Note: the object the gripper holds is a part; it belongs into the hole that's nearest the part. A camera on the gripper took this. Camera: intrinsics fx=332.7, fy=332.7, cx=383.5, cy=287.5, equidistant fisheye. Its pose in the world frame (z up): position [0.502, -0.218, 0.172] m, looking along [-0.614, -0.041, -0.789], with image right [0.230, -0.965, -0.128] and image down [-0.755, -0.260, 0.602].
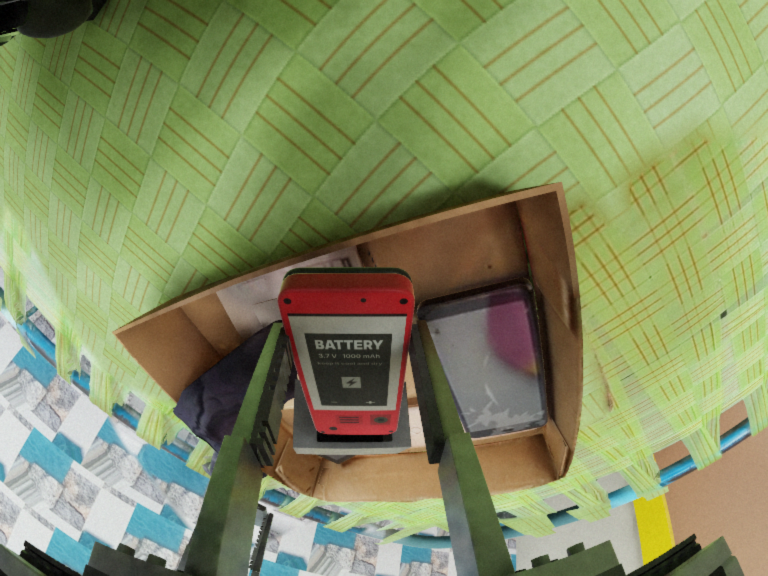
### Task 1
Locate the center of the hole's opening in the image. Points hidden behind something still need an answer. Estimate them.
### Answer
(354, 432)
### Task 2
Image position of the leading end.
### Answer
(356, 426)
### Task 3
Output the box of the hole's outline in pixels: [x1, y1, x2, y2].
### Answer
[316, 421, 392, 441]
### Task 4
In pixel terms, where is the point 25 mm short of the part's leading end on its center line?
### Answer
(354, 406)
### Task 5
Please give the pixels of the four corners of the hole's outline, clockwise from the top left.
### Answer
(316, 421), (391, 421), (392, 441), (316, 441)
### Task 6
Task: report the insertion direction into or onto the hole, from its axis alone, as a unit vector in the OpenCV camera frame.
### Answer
[-0.18, 0.56, 0.81]
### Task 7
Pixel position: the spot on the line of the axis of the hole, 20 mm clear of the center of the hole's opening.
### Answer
(358, 426)
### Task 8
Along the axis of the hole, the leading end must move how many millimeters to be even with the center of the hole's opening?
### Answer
Hard to tell when looking along the axis: probably 0 to 22 mm. A look from the side would help.
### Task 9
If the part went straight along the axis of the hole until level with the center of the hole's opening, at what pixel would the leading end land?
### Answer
(354, 429)
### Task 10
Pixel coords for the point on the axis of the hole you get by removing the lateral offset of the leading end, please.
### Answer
(356, 429)
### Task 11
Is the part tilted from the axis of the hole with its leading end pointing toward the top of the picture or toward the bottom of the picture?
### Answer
down
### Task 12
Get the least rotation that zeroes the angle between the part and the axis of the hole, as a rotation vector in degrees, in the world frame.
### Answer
[3, -12, -11]
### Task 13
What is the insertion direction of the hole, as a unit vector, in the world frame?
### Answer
[-0.96, 0.00, -0.28]
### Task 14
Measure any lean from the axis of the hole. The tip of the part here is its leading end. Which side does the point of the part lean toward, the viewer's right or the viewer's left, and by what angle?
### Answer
The viewer's right, 9°
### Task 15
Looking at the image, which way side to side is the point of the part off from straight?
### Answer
Right
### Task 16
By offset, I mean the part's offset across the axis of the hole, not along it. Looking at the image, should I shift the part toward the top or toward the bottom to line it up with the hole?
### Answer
Shift it toward the bottom of the image.
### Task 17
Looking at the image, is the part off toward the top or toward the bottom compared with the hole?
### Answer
It's off toward the top of the image.
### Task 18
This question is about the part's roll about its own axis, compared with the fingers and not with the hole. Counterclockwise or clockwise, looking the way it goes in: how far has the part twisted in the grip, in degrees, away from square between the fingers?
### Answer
clockwise, 2 degrees
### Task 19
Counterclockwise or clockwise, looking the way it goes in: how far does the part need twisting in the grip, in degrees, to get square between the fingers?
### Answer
counterclockwise, 2 degrees
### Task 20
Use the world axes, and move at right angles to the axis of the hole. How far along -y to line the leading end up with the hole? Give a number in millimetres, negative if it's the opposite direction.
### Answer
0.4
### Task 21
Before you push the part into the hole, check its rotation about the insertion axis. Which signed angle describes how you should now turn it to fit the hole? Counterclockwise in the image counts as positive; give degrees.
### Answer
+3°
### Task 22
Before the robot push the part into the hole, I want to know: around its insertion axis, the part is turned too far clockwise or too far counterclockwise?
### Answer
Too far clockwise
